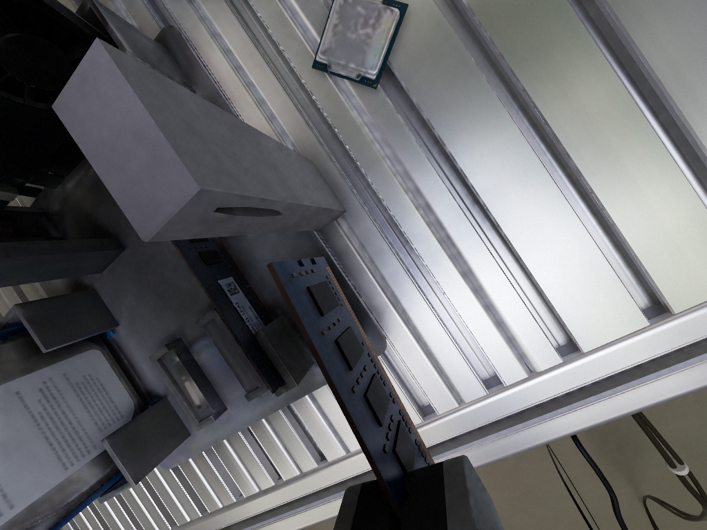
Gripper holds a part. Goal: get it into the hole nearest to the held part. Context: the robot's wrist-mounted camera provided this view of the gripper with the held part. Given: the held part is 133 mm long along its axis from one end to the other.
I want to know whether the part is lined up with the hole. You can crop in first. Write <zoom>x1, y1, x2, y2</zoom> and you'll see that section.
<zoom>120, 70, 480, 430</zoom>
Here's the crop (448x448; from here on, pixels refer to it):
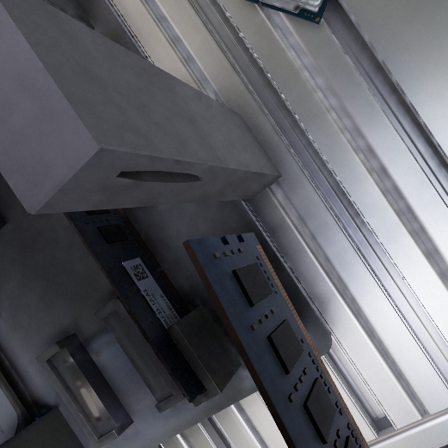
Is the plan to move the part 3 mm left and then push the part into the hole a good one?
No. Swing the part's rear end 6° right and 3° away from the camera, pivoting on its leading end. Then make that move, and slide it straight in.
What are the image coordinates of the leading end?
(224, 236)
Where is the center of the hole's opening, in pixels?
(169, 177)
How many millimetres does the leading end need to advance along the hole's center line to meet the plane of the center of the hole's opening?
18 mm
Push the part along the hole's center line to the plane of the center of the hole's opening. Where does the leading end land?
(180, 171)
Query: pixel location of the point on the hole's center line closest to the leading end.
(214, 243)
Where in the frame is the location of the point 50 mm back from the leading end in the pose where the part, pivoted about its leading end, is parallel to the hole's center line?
(351, 422)
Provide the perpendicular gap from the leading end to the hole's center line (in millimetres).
3 mm
